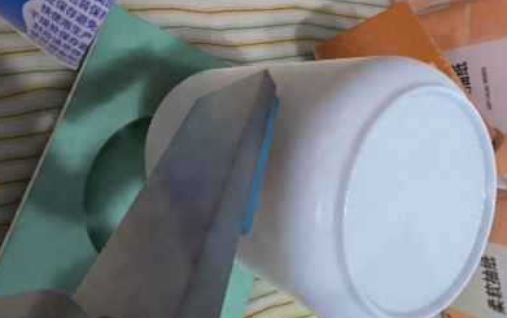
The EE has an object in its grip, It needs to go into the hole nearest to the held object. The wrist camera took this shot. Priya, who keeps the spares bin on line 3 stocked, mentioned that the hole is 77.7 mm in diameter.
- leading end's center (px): (221, 150)
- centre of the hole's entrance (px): (168, 197)
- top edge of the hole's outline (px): (183, 114)
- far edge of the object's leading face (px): (283, 163)
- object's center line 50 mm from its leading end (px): (295, 170)
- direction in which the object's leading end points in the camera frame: [-0.44, -0.06, 0.89]
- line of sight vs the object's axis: 32 degrees
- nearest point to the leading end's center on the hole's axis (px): (177, 200)
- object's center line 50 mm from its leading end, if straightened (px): (289, 153)
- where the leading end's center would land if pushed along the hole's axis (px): (210, 150)
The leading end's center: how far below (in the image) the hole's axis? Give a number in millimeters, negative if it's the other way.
-25
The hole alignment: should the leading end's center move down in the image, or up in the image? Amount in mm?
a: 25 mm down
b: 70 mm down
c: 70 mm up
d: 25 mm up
a
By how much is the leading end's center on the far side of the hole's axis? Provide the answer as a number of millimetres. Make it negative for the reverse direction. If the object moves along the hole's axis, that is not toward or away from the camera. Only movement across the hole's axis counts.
17
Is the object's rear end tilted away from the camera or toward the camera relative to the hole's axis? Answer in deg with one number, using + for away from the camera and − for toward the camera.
4
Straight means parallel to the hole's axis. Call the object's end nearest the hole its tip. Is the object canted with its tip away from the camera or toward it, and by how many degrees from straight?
Tip toward the camera, 4°
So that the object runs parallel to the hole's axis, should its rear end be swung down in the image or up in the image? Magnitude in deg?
up, 6 degrees
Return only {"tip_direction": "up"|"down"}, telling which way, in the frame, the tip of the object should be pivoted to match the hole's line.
{"tip_direction": "down"}
